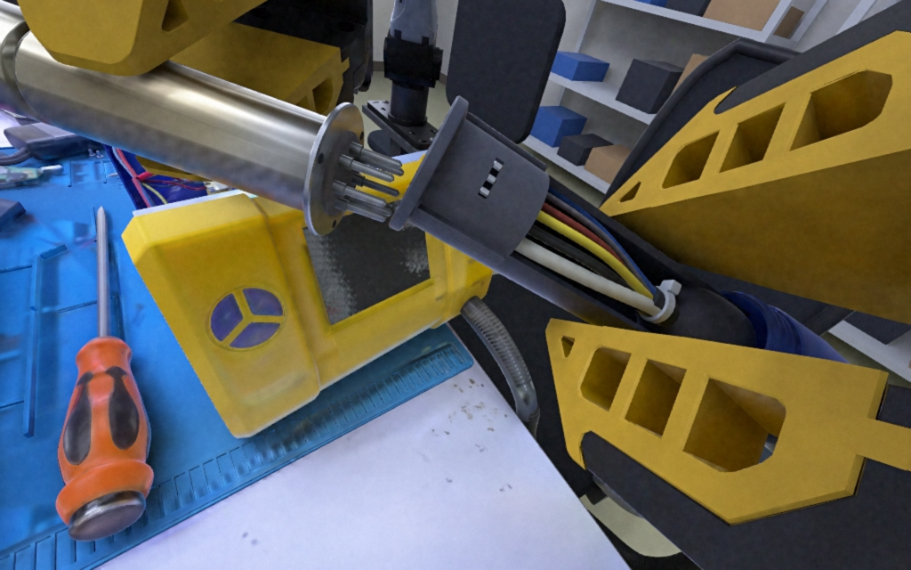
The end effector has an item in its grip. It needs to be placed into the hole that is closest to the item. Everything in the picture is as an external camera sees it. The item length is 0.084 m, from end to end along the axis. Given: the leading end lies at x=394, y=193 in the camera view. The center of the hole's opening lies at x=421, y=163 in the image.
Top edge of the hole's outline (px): x=446, y=116
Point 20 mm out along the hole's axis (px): x=332, y=109

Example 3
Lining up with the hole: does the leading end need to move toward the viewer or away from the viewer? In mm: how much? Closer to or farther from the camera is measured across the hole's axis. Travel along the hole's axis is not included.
Unclear from this view: probably between 6 mm toward and 11 mm away. I'd look again from closer, or from another side.
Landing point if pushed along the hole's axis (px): x=403, y=197

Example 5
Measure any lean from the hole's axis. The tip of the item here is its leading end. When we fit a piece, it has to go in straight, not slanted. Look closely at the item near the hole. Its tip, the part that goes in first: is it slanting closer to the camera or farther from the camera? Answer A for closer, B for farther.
A

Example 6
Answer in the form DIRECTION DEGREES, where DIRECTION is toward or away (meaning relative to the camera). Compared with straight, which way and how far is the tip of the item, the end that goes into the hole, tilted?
toward 8

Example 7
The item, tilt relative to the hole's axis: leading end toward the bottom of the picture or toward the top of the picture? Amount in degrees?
11° up

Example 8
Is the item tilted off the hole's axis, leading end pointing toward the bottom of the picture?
No
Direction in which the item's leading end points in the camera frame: [0.95, 0.32, 0.06]
